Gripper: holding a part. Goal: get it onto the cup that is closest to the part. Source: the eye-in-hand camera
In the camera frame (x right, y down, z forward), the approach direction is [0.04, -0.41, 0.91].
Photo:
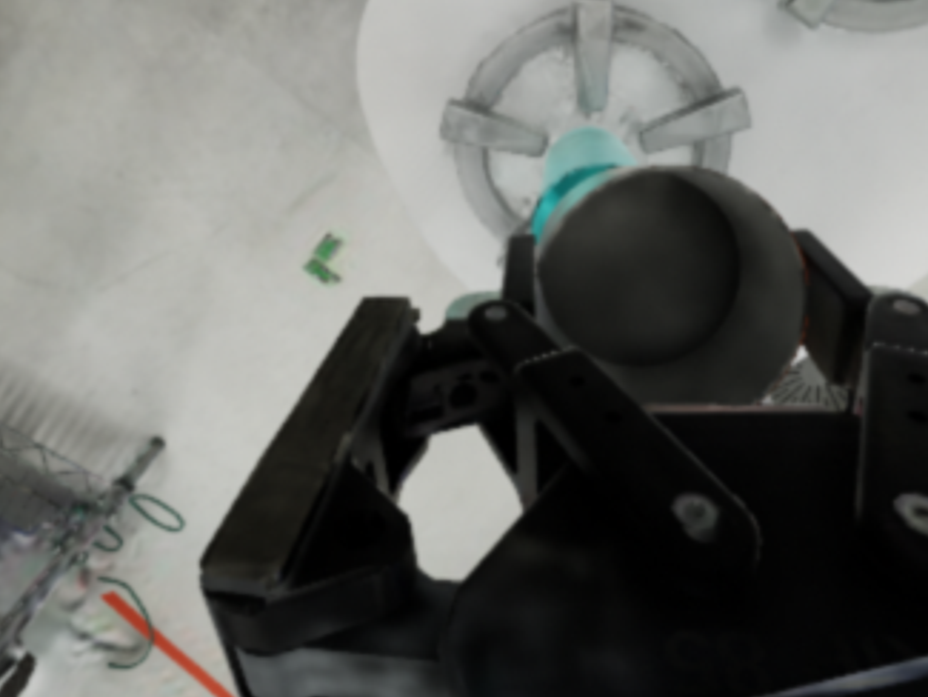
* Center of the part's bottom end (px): [635, 265]
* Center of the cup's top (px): [601, 232]
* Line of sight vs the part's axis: 12°
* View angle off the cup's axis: 25°
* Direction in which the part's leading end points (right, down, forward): [0.04, -0.10, 0.99]
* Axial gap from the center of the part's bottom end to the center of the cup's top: 12.7 mm
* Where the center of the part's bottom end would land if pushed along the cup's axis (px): [630, 248]

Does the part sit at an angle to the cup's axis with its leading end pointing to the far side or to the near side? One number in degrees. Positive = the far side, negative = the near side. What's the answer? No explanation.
18

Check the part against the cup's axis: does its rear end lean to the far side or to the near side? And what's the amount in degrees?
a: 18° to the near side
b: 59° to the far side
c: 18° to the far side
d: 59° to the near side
a

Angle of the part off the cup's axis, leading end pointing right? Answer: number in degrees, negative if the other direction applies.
-5

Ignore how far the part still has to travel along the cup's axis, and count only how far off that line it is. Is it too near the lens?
No

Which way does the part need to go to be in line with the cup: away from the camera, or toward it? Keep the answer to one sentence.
It needs to go toward the camera.
